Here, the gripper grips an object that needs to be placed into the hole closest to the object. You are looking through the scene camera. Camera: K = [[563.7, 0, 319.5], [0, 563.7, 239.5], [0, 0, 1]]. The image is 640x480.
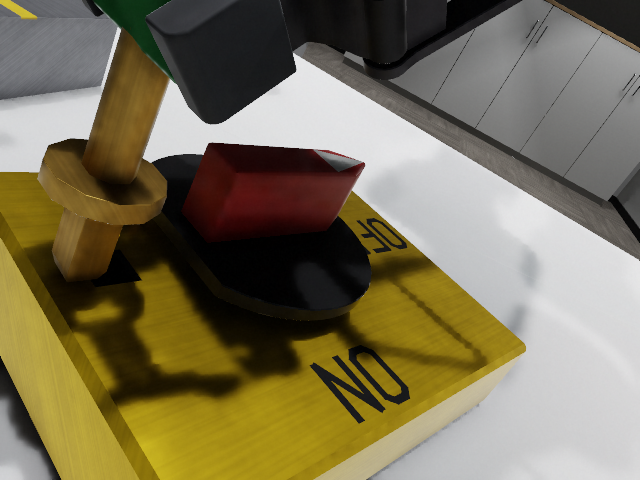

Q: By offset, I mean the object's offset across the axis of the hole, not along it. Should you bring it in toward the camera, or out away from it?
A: Out away from it
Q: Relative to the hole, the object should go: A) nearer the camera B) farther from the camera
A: B
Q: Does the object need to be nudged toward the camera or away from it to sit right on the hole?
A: Away from it
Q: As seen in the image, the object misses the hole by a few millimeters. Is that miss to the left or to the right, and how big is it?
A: To the left, 6 mm
